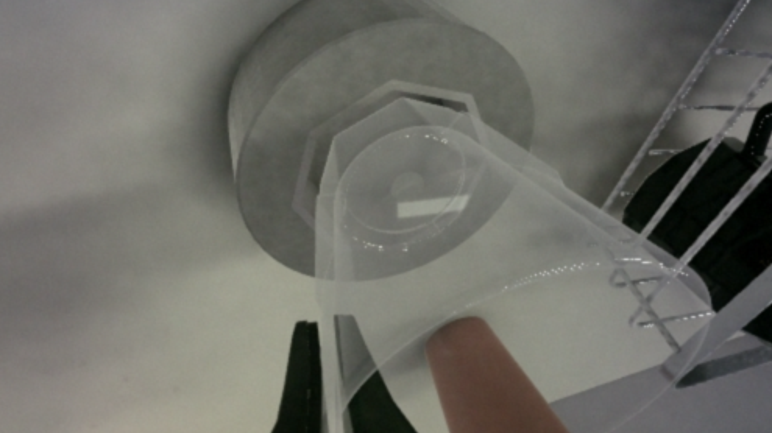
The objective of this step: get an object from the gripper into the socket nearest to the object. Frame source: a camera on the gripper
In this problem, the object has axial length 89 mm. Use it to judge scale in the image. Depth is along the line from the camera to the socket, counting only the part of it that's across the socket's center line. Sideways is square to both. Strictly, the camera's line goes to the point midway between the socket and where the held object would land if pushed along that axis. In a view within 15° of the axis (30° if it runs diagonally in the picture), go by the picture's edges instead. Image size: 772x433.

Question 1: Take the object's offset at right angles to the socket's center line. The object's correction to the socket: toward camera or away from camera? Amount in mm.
Away from camera, 7.4 mm.
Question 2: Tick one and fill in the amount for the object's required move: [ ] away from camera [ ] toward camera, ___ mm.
Away from camera, 7.4 mm
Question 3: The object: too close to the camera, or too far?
Too close
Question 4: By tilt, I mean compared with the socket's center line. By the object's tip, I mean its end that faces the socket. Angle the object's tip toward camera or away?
toward
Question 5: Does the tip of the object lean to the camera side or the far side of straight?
It leans to the far side, by 6°.
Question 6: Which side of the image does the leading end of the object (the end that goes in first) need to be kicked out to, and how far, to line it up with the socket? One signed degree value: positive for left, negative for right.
2°
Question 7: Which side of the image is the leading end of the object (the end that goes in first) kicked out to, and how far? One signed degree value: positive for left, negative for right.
-2°
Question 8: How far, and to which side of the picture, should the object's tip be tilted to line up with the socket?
2° to the left
